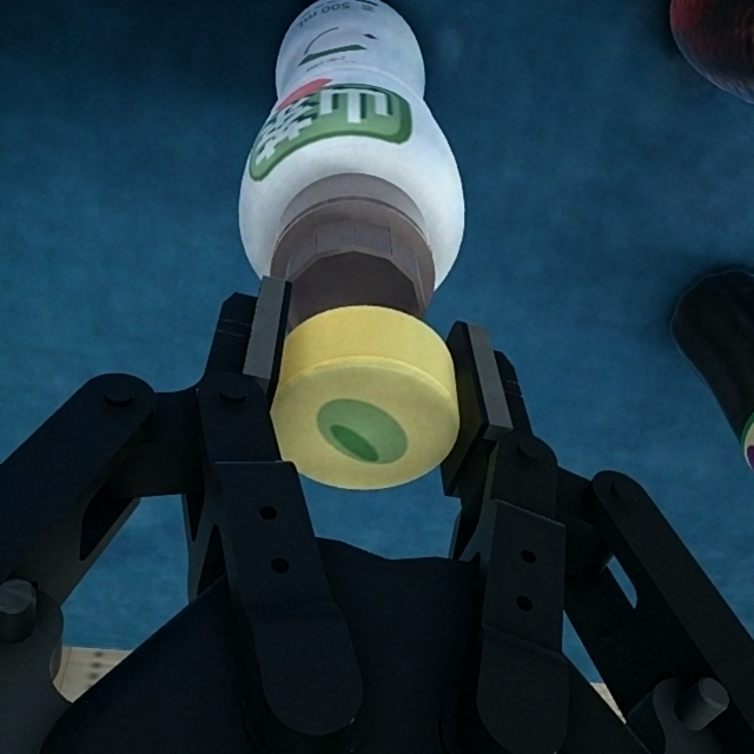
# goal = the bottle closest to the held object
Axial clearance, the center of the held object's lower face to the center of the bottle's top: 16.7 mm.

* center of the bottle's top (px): (352, 311)
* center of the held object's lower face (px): (363, 372)
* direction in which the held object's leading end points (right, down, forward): [0.00, -0.69, 0.72]
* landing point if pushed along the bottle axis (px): (362, 332)
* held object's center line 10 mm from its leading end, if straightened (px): (364, 400)
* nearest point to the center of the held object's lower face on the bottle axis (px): (353, 350)
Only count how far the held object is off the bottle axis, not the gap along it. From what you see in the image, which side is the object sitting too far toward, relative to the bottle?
The right
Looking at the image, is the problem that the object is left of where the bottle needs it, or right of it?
It's right of it.
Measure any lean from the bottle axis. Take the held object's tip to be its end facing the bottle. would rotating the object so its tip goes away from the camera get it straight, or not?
yes
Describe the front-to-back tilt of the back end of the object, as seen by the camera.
Leaning away from the camera
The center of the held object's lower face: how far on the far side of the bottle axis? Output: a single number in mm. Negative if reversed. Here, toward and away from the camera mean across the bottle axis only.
6.1
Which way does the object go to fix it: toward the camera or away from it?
Toward the camera, 6.1 mm.
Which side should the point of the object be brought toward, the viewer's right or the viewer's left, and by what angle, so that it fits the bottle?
The viewer's left, 1.7°
